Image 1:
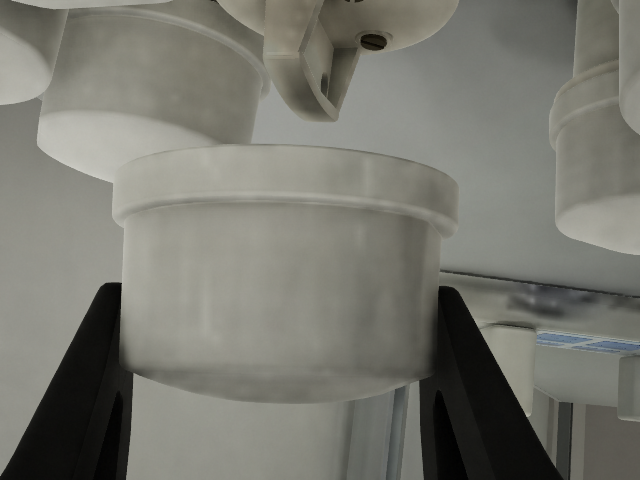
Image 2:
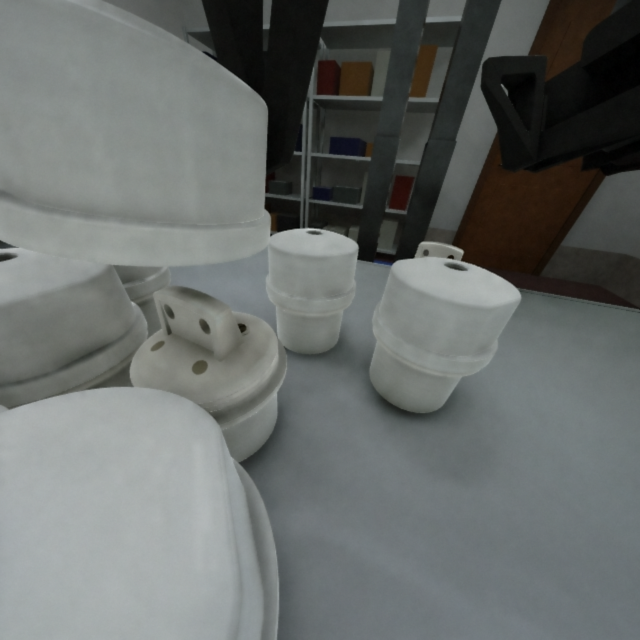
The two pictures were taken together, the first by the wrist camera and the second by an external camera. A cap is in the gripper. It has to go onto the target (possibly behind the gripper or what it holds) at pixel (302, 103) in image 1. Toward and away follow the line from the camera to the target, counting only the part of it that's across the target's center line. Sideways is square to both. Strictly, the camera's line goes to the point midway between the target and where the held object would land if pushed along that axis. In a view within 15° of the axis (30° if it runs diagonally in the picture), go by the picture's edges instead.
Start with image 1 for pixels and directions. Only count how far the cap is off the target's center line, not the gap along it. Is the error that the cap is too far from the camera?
No
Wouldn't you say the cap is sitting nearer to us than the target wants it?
Yes
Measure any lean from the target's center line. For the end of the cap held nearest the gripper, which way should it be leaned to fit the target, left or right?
left
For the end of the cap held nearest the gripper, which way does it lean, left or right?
right
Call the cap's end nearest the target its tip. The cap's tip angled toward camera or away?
toward
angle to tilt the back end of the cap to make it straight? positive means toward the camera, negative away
+4.6°
